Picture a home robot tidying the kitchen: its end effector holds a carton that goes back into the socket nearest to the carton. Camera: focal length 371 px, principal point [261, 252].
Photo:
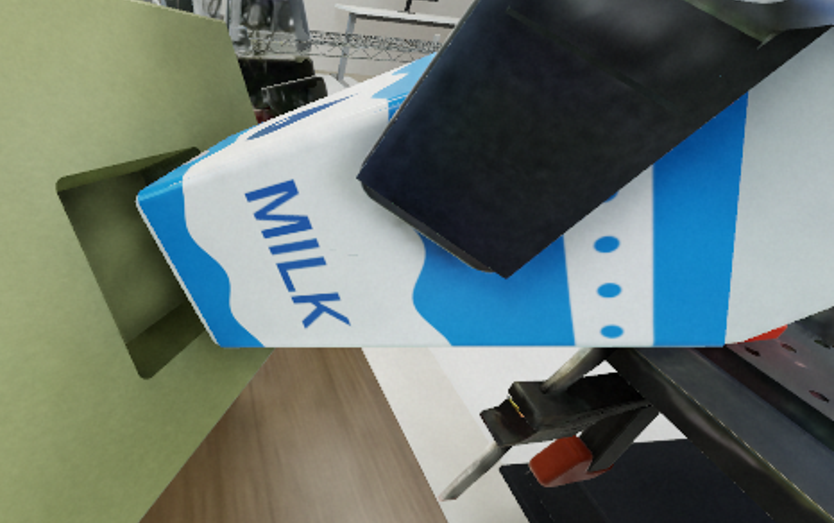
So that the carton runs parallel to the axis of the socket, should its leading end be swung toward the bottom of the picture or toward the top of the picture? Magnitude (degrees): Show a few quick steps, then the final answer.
Leading end at [217, 236]
50 mm back along its center line: [439, 189]
If it were straight, that would be at [438, 187]
The difference has a component of 1.8 px toward the bottom of the picture
At about 5.84 px/mm, that's 1.8 / 5.84 = 0.3 mm
Its tail end leans asin(0.3 / 50) = 0° that way
=> 0 deg
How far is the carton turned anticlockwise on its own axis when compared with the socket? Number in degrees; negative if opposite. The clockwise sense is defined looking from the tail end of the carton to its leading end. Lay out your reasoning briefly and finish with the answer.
Across its leading end, its midline runs from [182, 165] to [248, 298]
Matched to the socket, that would run from [190, 161] to [242, 305]
So it's rolled about 10° anticlockwise
=> 10
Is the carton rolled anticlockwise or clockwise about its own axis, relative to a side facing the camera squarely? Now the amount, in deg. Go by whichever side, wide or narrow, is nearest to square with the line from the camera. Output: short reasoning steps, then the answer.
Across its leading end, its midline runs from [182, 165] to [248, 298]
Square to the camera, that would run from [201, 160] to [234, 310]
So it's rolled about 22° anticlockwise
=> anticlockwise, 22 deg
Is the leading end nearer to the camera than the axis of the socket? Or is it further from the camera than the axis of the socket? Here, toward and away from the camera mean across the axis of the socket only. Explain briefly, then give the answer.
Leading end at [217, 236], socket at [175, 248]
Gap along the axis ≈ 1.7 mm
Pushed straight in, it lands at [212, 238]
Its miss has a component of 38.9 px further from the camera
Scale that way ≈ 2.98 px/mm
Offset = 38.9 / 2.98 = 13.1 mm
=> further
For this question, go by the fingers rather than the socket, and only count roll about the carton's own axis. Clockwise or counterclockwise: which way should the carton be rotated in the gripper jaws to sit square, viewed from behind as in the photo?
Clockwise
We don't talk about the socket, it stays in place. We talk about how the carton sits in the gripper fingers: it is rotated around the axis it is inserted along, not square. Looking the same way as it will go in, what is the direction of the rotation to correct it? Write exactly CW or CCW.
CW
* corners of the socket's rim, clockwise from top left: [47, 178], [198, 145], [250, 289], [143, 384]
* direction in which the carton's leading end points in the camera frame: [-0.83, 0.14, 0.54]
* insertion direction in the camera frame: [-0.82, 0.14, 0.56]
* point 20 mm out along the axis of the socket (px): [248, 232]
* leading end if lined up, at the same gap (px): [180, 247]
